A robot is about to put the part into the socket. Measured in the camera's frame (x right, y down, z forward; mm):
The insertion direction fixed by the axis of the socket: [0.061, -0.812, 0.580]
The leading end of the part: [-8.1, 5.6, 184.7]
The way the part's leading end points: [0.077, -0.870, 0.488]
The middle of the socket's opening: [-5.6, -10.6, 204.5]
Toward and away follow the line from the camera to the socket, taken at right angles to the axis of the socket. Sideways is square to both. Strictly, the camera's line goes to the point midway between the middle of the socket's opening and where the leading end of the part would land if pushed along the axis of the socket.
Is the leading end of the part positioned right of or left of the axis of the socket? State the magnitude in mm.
2 mm left
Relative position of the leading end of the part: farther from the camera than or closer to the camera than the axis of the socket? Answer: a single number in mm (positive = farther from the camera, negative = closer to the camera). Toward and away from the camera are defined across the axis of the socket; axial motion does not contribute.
-7
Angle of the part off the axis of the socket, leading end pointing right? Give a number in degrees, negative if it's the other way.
0
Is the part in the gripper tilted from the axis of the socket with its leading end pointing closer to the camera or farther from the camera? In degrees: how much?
6° closer
